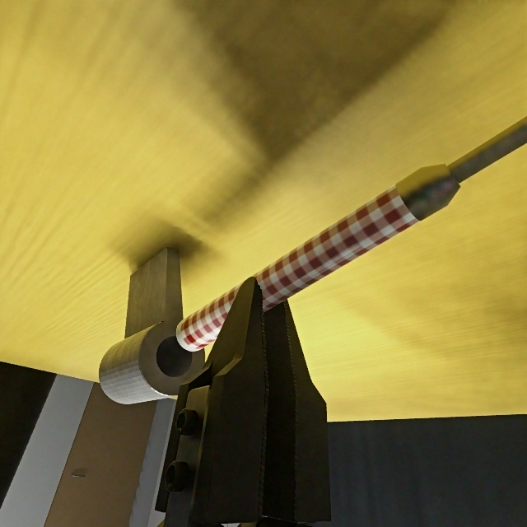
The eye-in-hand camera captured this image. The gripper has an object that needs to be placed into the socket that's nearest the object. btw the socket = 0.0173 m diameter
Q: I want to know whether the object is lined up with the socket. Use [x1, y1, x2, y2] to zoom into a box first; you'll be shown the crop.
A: [120, 250, 250, 380]
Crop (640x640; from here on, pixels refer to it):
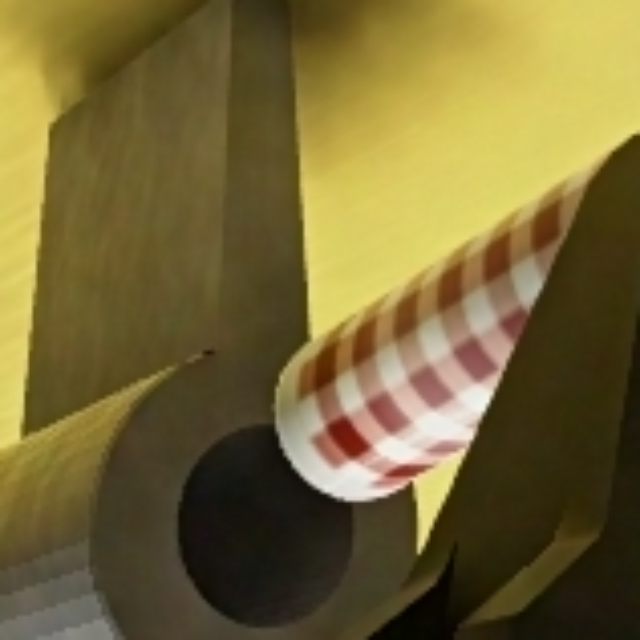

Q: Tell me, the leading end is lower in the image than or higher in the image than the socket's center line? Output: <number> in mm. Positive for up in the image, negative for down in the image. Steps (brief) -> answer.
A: Leading end at (340, 424), socket at (269, 524)
Gap along the axis ≈ 12.2 mm
Pushed straight in, it lands at (265, 452)
Its miss has a component of 68.7 px up in the image
Scale that way ≈ 11.47 px/mm
Offset = 68.7 / 11.47 = 6.0 mm
Answer: 6.0

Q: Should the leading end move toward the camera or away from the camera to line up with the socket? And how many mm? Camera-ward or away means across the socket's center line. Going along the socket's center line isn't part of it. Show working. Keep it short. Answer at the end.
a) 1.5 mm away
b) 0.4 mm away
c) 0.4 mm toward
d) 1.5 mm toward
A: Leading end at (340, 424), socket at (269, 524)
Gap along the axis ≈ 12.2 mm
Pushed straight in, it lands at (265, 452)
Its miss has a component of 15.6 px away from the camera
Scale that way ≈ 10.19 px/mm
Offset = 15.6 / 10.19 = 1.5 mm
Answer: d

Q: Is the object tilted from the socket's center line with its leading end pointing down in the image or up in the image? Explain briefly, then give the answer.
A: Leading end at (340, 424)
20 mm back along its center line: (475, 340)
If it were straight, that would be at (483, 369)
The difference has a component of 30.6 px up in the image
At about 13.19 px/mm, that's 30.6 / 13.19 = 2.3 mm
Its back end leans asin(2.3 / 20) = 7° that way, so its leading end points down in the image
Answer: down

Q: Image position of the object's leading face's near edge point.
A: (271, 446)

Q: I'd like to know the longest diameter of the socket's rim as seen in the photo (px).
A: 204 px

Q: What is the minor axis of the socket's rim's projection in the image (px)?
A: 176 px

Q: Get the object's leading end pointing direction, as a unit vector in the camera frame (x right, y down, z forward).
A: [-0.66, 0.46, 0.59]

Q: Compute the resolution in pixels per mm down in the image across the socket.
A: 11.6
